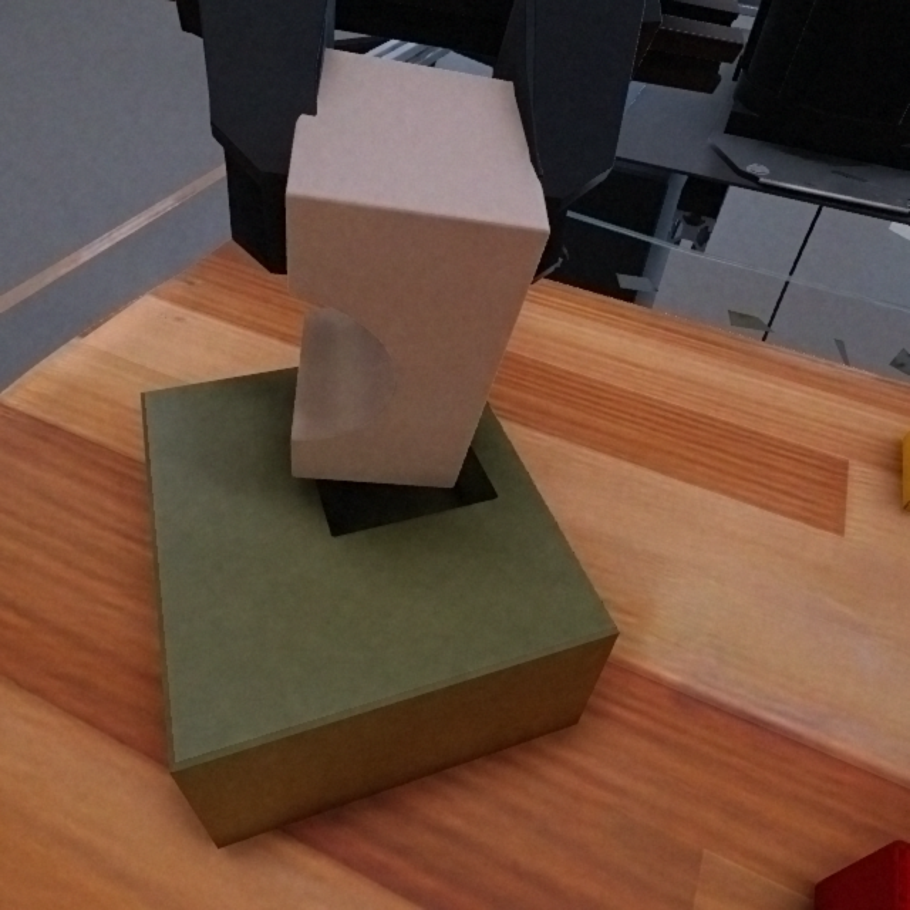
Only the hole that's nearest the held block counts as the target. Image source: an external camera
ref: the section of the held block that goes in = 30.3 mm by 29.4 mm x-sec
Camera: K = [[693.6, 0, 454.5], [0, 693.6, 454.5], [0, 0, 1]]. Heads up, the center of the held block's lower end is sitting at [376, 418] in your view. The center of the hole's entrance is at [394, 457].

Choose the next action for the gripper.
Tilt the held block's rear end 7 deg left and 13 deg away from the camera, pivoting on its lower end. Turn it 16 deg counterclockwise, as seen from its rear end. Move the held block 3.5 mm right and 4.9 mm towards the camera. Then push it straight in.
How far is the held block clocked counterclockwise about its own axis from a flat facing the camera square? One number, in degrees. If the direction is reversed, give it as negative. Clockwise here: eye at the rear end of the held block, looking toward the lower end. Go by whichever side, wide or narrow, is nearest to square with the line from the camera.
7
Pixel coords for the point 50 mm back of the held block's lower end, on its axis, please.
[413, 215]
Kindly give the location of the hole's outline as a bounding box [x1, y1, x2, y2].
[297, 393, 498, 537]
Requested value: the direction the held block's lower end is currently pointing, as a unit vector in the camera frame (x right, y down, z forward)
[-0.20, 0.51, 0.83]
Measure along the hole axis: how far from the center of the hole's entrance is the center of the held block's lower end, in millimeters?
6.1 mm
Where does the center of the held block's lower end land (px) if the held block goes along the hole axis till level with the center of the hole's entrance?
[376, 440]
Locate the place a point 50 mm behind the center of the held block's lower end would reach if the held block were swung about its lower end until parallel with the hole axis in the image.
[370, 168]
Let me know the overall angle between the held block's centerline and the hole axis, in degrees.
14 deg
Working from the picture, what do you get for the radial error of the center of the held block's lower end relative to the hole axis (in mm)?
6.0 mm
